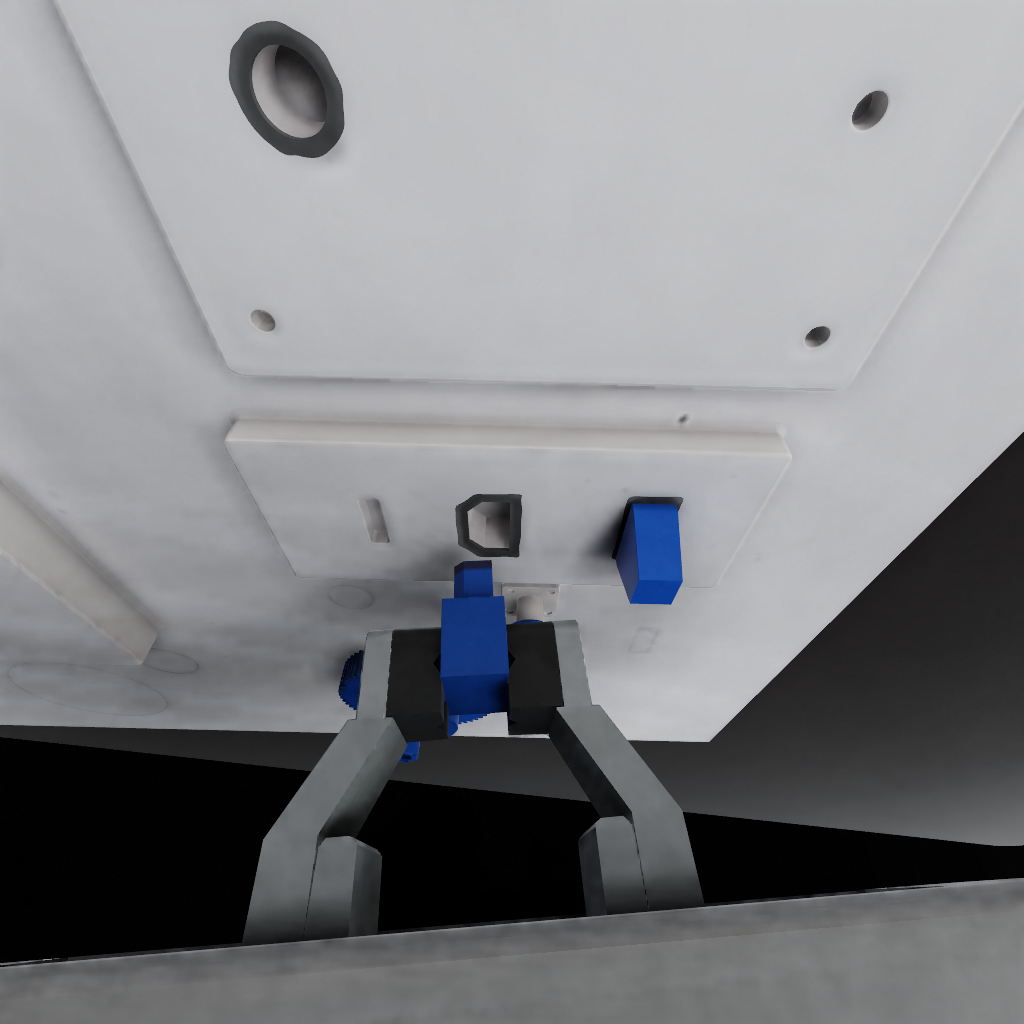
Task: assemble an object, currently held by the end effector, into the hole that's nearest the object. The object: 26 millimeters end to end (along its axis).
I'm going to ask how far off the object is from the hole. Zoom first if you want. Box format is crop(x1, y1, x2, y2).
crop(330, 430, 600, 700)
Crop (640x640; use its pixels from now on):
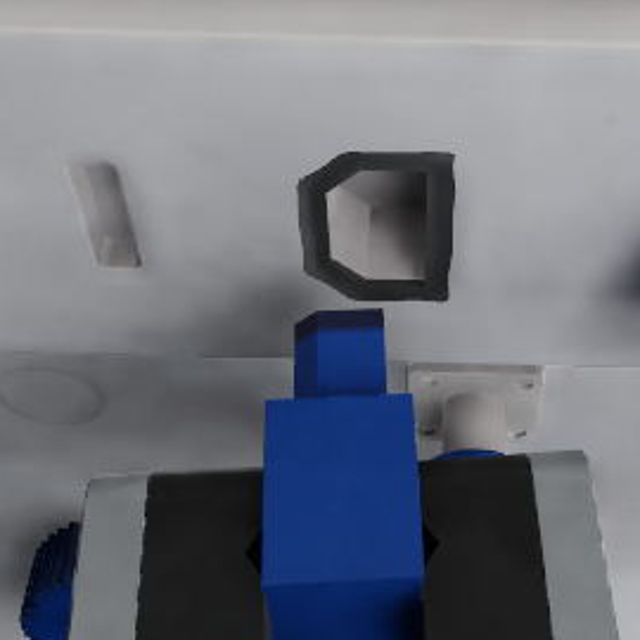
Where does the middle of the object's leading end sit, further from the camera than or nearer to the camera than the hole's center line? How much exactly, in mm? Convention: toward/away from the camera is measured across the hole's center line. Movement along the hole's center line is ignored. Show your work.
Leading end at (341, 358), hole at (376, 230)
Gap along the axis ≈ 13.5 mm
Pushed straight in, it lands at (350, 248)
Its miss has a component of 18.9 px further from the camera
Scale that way ≈ 6.13 px/mm
Offset = 18.9 / 6.13 = 3.1 mm
Answer: 3.1 mm further
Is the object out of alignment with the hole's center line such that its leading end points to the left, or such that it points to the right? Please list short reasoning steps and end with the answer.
Leading end at (341, 358)
20 mm back along its center line: (345, 560)
If it were straight, that would be at (325, 558)
The difference has a component of 20.1 px to the right
At about 11.83 px/mm, that's 20.1 / 11.83 = 1.7 mm
Its back end leans asin(1.7 / 20) = 5° that way, so its leading end points to the left
Answer: left
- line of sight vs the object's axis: 58°
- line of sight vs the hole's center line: 51°
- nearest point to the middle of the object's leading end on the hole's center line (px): (370, 342)
